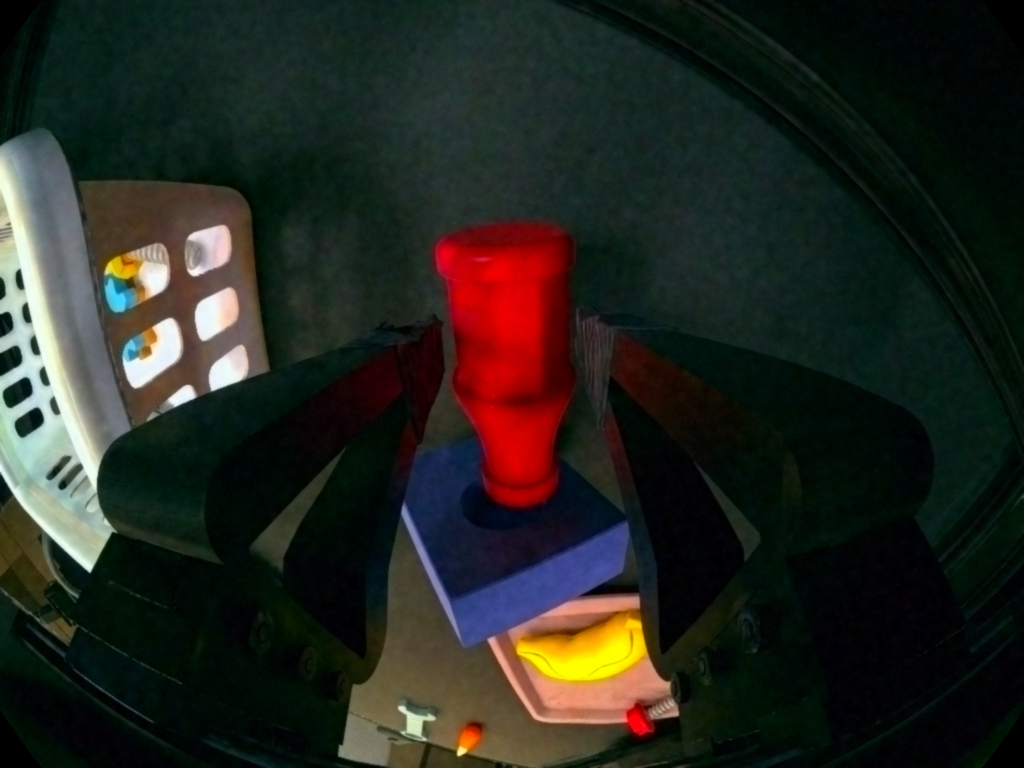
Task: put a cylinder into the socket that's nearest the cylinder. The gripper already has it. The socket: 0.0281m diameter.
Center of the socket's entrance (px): (502, 499)
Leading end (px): (521, 482)
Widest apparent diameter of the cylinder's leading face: 74 px
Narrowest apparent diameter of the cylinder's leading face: 51 px
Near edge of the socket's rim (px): (504, 529)
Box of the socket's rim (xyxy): [459, 472, 546, 530]
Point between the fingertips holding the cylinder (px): (510, 325)
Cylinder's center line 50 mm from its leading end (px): (511, 334)
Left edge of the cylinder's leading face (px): (484, 485)
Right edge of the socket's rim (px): (545, 495)
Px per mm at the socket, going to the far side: 2.0
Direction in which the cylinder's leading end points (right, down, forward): [0.06, 0.86, 0.51]
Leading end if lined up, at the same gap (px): (500, 483)
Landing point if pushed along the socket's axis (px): (522, 498)
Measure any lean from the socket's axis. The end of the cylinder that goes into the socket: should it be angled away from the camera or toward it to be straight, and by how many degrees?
Toward the camera, 5°
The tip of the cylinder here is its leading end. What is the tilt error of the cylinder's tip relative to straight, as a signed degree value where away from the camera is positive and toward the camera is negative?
+5°
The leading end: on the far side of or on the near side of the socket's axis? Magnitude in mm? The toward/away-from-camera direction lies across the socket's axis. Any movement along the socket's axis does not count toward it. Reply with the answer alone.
Near side, 0.4 mm
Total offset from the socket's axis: 6.4 mm
